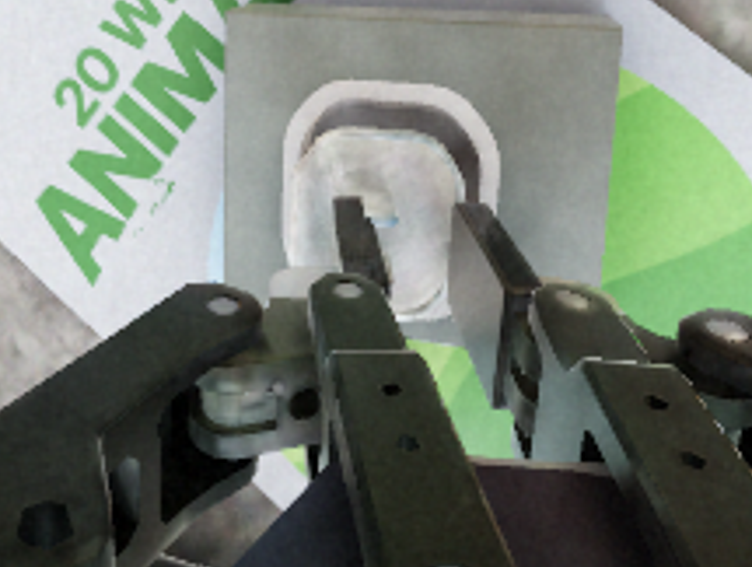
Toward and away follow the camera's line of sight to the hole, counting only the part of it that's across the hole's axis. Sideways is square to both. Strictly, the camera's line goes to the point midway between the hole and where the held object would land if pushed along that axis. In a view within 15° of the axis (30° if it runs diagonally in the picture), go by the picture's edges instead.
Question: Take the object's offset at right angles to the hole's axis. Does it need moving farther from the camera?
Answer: No.
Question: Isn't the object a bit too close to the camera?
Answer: No
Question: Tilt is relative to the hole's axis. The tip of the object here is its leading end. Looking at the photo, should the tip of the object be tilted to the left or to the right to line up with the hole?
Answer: To the right.
